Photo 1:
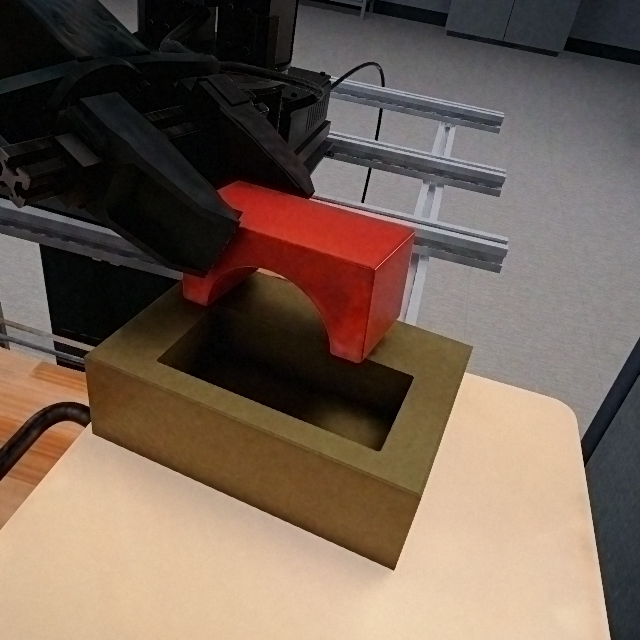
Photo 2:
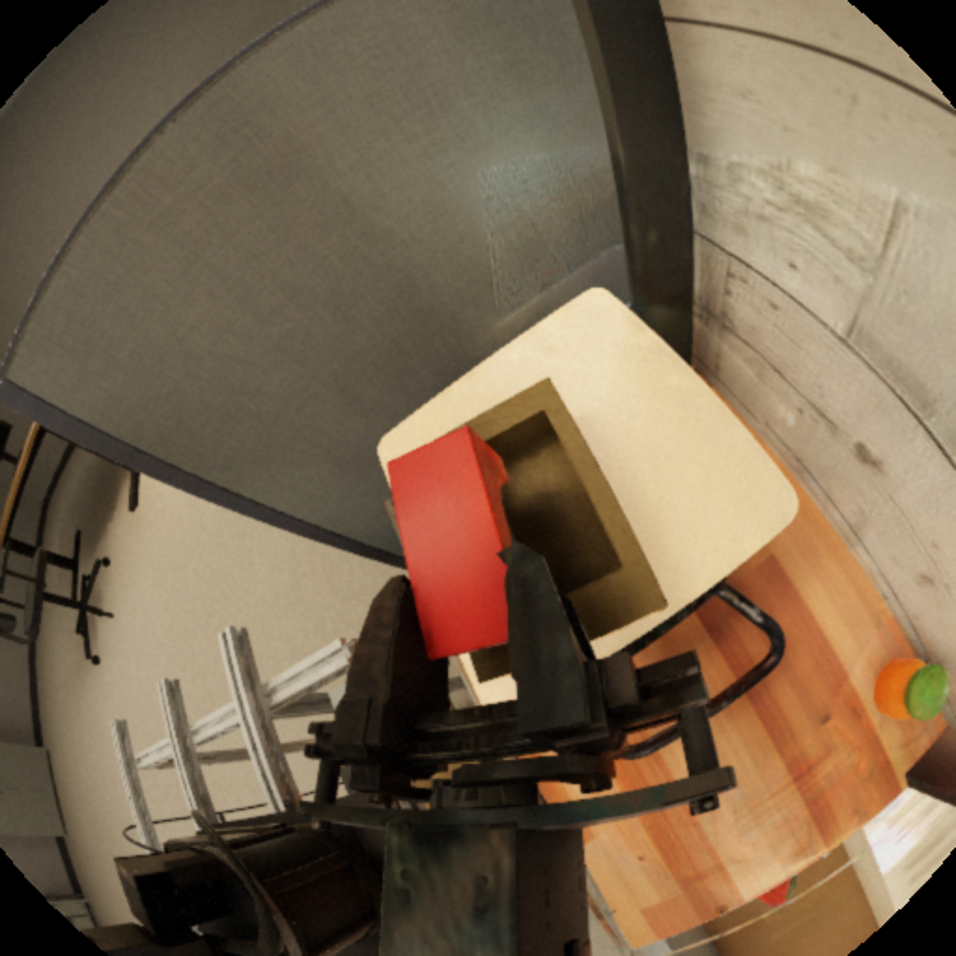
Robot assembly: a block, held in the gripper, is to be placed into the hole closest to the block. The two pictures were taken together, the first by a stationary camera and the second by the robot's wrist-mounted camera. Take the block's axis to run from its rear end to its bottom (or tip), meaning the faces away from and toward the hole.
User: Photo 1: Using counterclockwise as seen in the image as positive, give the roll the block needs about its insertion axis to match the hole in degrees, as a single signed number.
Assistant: 6

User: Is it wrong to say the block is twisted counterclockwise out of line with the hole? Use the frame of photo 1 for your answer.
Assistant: Yes

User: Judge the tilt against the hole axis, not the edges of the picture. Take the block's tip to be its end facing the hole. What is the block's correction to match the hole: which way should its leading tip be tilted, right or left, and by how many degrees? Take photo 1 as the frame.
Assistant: Left, 4 degrees

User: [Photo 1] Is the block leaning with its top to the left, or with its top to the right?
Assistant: Top to the left

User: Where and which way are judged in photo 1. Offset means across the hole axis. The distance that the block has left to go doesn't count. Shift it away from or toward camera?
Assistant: Toward

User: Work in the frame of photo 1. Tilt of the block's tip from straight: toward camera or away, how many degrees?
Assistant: Toward, 2°

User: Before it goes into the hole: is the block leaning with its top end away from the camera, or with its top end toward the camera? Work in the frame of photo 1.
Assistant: away
